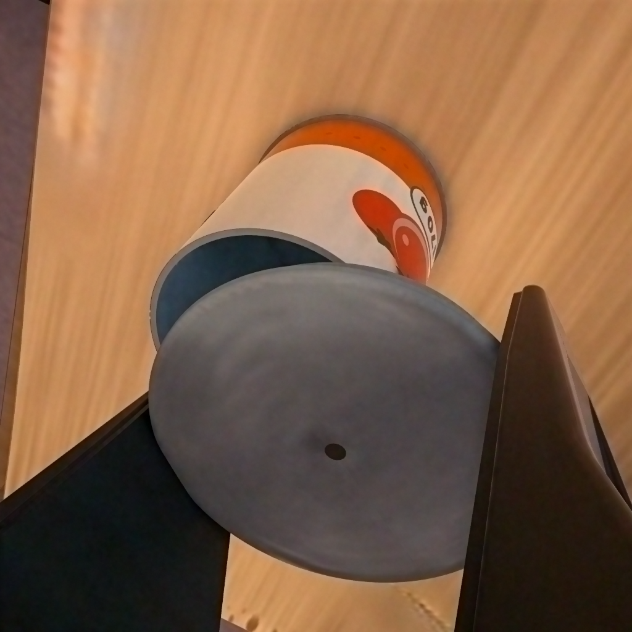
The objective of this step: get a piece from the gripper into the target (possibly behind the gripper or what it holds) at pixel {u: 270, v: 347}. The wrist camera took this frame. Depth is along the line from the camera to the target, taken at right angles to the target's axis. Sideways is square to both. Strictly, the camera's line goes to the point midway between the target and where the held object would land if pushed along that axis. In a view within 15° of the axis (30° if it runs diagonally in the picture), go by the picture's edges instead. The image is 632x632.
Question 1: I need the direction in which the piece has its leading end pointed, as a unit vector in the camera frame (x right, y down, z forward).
[0.24, -0.54, 0.81]
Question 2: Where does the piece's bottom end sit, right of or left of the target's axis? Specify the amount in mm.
right, 13.9 mm
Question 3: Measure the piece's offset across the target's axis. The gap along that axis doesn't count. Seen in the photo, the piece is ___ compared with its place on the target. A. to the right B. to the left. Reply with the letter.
A
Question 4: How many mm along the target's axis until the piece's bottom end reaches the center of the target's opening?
29.2 mm
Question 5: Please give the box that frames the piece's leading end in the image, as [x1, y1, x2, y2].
[188, 260, 525, 528]
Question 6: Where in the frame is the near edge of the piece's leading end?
(420, 280)
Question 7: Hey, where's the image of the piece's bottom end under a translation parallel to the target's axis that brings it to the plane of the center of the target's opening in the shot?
(392, 291)
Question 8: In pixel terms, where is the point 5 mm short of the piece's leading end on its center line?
(339, 438)
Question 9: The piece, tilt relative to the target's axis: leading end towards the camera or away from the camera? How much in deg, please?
0°
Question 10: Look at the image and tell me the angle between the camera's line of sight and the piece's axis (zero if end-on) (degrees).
42°
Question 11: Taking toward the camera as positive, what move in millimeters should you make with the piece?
-20.4 mm
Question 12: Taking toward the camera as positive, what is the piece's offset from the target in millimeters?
20.4 mm
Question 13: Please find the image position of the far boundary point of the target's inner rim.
(235, 428)
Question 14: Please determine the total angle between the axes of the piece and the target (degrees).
2°
